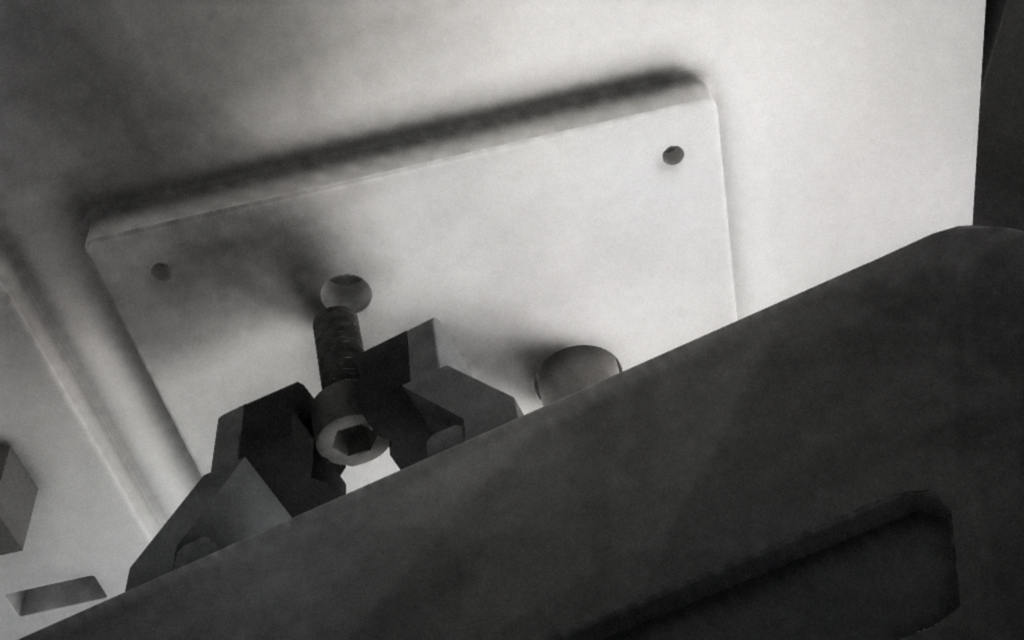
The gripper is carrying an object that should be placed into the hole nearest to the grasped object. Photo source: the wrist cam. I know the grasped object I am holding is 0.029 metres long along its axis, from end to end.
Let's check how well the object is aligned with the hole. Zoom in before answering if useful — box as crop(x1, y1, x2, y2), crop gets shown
crop(200, 240, 420, 460)
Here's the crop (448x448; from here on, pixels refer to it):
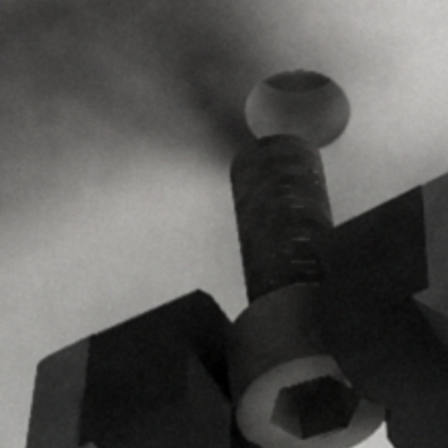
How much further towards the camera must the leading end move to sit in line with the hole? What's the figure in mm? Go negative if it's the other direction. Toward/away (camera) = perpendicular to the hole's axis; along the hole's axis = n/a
3.8
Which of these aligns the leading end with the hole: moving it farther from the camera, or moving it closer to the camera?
Closer
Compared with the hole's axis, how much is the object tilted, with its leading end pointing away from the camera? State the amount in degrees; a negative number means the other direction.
-5.1
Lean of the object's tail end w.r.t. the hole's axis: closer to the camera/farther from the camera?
Farther
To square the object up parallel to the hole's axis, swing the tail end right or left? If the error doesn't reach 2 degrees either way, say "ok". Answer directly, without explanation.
Left
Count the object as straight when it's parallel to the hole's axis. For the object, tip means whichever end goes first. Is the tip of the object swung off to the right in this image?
No.
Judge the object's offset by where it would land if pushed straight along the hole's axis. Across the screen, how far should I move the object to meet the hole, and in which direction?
2.0 mm to the right
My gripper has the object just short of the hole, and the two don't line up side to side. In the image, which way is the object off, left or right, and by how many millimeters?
Left, 2.0 mm
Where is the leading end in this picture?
[275, 166]
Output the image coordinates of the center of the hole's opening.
[297, 112]
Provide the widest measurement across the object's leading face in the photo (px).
94
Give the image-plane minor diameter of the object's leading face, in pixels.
67
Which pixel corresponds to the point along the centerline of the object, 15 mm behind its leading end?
[295, 288]
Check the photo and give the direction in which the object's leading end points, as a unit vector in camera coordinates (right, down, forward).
[-0.21, -0.68, 0.70]
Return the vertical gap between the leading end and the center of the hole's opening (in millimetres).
2.8
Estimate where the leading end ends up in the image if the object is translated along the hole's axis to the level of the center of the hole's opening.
[275, 146]
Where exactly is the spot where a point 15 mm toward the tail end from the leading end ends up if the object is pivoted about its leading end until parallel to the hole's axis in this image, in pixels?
[276, 278]
